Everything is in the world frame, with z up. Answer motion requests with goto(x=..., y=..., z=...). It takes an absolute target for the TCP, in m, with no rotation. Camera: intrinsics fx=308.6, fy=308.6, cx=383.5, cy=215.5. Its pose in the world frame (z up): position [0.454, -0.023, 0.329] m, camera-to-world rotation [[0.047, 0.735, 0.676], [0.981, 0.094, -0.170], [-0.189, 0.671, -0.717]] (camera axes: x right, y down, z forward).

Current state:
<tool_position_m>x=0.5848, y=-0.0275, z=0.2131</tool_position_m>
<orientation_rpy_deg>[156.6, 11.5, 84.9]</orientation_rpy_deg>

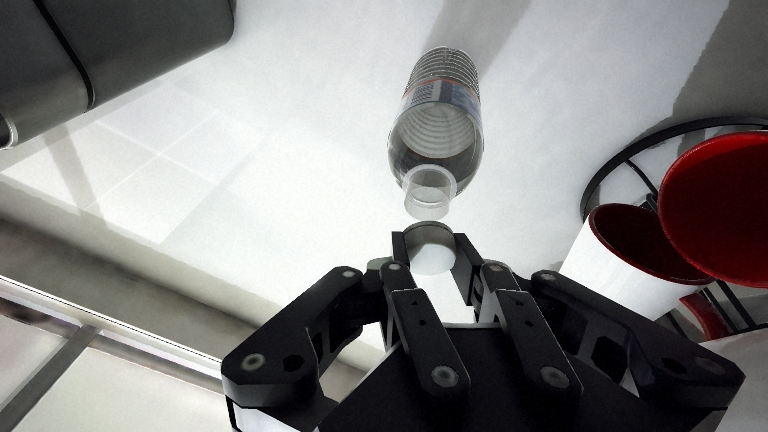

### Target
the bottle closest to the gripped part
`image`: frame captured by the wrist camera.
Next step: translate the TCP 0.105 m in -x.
goto(x=0.4798, y=-0.0275, z=0.2131)

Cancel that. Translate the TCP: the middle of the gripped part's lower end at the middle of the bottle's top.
goto(x=0.5698, y=-0.0294, z=0.1860)
